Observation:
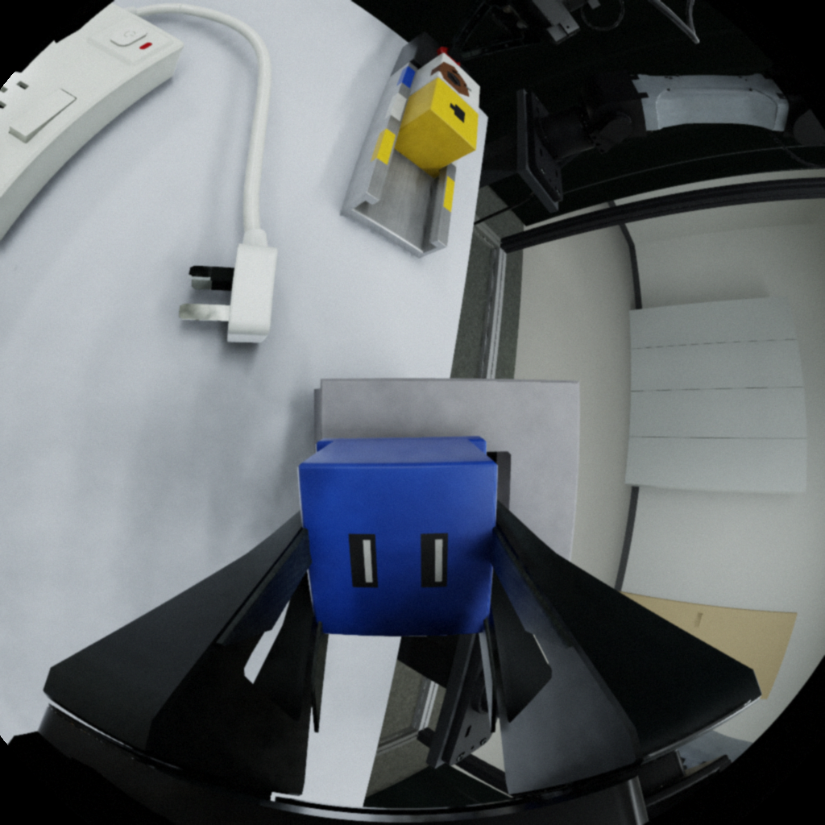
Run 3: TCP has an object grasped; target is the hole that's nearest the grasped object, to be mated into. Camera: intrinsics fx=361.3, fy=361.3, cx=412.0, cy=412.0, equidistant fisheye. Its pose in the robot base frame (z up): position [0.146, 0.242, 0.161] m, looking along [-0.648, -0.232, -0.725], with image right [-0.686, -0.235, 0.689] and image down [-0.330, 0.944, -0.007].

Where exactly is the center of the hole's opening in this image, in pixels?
[431, 519]
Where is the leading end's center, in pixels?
[402, 503]
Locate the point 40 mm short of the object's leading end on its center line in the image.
[399, 554]
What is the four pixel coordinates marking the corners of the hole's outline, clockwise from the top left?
[350, 452], [511, 451], [504, 576], [355, 579]
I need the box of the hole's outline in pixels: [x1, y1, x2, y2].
[350, 451, 511, 579]
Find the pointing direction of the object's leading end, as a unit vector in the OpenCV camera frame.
[-0.01, -0.06, 1.00]
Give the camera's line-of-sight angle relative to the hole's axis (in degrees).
17°
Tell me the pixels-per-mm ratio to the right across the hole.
2.8
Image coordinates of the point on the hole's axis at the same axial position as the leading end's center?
[432, 521]
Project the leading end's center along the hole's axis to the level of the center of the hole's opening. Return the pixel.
[402, 501]
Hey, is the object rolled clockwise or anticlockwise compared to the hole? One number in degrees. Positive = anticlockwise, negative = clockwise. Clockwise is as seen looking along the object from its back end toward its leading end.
1
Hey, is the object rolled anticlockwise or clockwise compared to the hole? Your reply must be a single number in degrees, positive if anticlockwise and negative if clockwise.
1
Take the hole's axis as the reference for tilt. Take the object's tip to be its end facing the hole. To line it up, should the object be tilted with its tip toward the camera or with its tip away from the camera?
Tilt it 3° with its tip away from the camera.
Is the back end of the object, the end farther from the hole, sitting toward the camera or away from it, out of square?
Away from it
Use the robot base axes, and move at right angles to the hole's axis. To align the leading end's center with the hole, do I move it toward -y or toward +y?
+y
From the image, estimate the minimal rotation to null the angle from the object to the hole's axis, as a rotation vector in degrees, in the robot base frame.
[2, 1, -2]
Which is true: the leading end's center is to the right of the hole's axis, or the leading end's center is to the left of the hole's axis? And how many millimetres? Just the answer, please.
Left, 9.6 mm
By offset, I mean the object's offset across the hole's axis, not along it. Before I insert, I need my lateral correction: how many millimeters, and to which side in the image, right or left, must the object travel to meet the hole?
9.6 mm, right
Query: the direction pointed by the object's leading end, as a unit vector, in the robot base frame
[-0.62, -0.29, -0.73]
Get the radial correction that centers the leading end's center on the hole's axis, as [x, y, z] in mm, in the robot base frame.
[-9.3, 3.8, 6.9]
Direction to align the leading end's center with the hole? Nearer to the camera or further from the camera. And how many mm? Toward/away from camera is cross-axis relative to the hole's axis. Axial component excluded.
Further, 7.5 mm
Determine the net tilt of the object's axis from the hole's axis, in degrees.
3°
